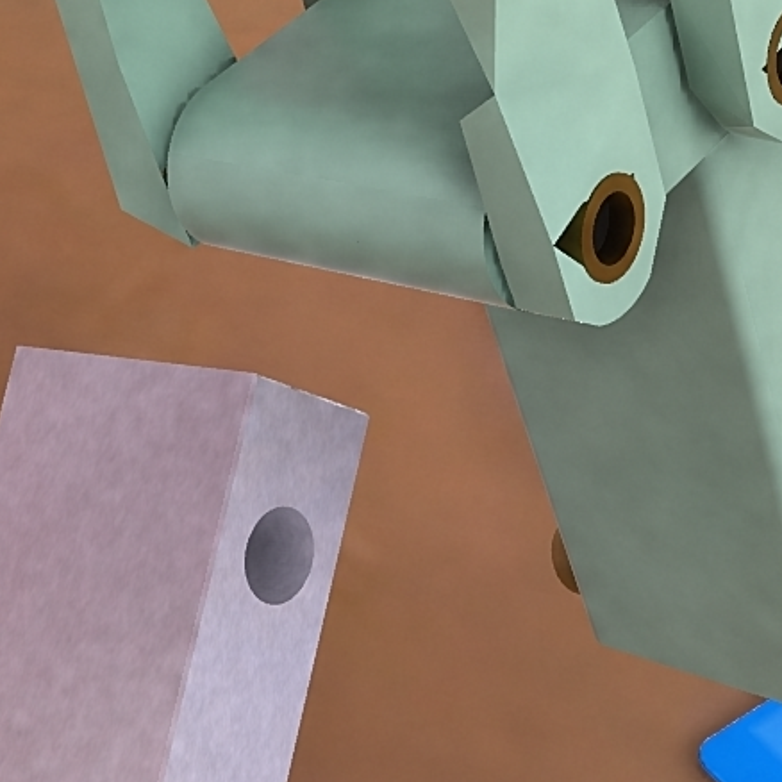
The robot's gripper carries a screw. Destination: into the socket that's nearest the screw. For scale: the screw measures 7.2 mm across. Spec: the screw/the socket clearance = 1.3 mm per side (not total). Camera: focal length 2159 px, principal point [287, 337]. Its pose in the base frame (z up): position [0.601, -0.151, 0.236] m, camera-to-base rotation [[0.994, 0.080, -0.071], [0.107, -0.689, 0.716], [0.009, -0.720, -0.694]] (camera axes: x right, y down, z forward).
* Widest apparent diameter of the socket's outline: 99 px
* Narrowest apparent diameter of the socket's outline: 68 px
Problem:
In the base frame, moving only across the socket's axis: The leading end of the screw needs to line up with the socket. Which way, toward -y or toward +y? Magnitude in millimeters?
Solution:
-y, 5 mm
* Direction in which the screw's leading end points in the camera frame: [-0.59, 0.15, 0.79]
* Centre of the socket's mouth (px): [279, 555]
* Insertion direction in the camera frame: [-0.72, -0.07, 0.69]
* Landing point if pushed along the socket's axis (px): [297, 504]
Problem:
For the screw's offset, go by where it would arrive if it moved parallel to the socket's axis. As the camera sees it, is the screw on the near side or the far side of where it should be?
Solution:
the far side
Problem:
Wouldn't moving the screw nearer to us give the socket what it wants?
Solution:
Yes
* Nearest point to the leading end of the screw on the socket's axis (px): [563, 611]
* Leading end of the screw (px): [581, 554]
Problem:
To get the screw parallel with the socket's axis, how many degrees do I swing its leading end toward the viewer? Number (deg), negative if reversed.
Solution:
12
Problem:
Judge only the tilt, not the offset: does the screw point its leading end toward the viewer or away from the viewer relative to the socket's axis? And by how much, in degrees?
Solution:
Away, 12°
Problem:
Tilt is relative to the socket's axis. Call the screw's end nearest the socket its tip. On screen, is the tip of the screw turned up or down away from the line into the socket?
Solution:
down
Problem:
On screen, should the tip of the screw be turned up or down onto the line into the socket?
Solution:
up
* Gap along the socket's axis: 35 mm
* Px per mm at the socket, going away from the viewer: 6.9
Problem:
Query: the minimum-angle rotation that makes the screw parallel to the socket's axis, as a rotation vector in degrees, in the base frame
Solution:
[8, 14, 1]
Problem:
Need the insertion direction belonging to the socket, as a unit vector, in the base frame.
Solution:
[-0.77, 0.47, -0.44]
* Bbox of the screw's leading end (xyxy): [551, 513, 610, 594]
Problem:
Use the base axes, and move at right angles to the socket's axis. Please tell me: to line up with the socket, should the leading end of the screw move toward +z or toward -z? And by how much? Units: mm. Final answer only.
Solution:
-z, 3 mm
